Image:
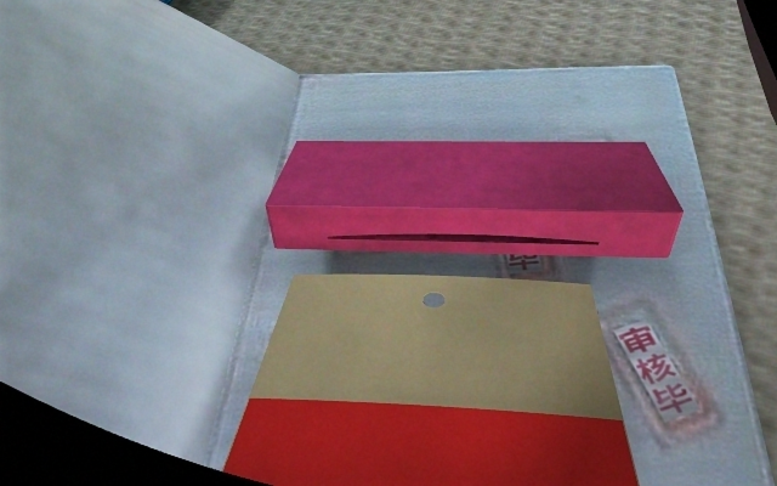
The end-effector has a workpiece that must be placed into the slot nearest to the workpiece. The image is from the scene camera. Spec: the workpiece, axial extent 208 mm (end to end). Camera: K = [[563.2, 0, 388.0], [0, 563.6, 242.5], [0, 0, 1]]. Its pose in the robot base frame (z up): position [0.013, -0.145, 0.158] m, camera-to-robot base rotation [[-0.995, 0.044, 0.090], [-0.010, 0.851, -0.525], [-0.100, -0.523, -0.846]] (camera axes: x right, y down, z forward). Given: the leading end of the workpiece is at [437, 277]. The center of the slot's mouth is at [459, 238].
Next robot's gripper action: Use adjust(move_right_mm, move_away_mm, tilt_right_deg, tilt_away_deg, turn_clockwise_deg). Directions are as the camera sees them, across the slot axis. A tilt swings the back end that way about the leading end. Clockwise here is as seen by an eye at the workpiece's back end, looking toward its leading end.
adjust(5.2, 1.5, 1, -1, 0)

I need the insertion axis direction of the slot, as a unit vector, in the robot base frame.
[-0.05, -0.93, -0.36]

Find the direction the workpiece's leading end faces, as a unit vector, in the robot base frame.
[-0.07, -0.94, -0.34]

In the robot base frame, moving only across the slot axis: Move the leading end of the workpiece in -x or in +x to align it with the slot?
-x

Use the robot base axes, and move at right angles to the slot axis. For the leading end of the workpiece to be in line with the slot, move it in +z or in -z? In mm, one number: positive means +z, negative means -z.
-1

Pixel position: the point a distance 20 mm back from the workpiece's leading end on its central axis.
[433, 341]

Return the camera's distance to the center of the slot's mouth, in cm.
14.8 cm

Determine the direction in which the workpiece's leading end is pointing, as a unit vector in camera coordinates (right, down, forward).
[0.11, -0.62, 0.77]

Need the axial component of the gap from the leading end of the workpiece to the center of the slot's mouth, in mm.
18

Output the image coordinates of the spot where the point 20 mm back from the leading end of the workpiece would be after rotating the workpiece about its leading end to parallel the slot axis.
[434, 340]

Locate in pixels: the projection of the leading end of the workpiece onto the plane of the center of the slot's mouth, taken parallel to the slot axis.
[439, 233]
